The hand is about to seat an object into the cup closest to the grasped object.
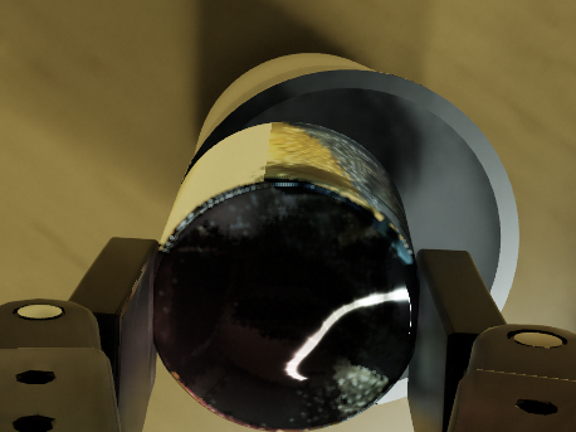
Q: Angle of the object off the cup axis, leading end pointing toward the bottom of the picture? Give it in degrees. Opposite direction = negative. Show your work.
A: Leading end at (287, 234)
30 mm back along its center line: (283, 315)
If it were straight, that would be at (300, 284)
The difference has a component of 32.6 px toward the bottom of the picture
At about 7.27 px/mm, that's 32.6 / 7.27 = 4.5 mm
Its tail end leans asin(4.5 / 30) = 9° that way, so its leading end points toward the top of the picture
Answer: -9
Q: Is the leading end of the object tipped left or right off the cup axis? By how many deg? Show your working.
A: Leading end at (287, 234)
30 mm back along its center line: (283, 315)
If it were straight, that would be at (300, 284)
The difference has a component of 16.7 px left
At about 7.53 px/mm, that's 16.7 / 7.53 = 2.2 mm
Its tail end leans asin(2.2 / 30) = 4° that way, so its leading end points right
Answer: 4 degrees right
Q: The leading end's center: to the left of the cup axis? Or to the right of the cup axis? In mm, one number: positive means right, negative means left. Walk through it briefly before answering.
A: Leading end at (287, 234), cup at (343, 242)
Gap along the axis ≈ 8.8 mm
Pushed straight in, it lands at (284, 222)
Its miss has a component of 59.3 px left
Scale that way ≈ 6.02 px/mm
Offset = 59.3 / 6.02 = 9.9 mm
Answer: -9.9
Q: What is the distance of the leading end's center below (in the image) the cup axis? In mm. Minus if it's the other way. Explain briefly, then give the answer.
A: Leading end at (287, 234), cup at (343, 242)
Gap along the axis ≈ 8.8 mm
Pushed straight in, it lands at (284, 222)
Its miss has a component of 19.9 px toward the top of the picture
Scale that way ≈ 5.87 px/mm
Offset = 19.9 / 5.87 = 3.4 mm
Answer: -3.4
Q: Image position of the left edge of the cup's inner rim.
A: (188, 241)
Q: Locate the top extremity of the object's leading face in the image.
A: (289, 120)
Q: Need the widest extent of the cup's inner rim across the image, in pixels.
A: 311
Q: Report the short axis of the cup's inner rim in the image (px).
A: 300
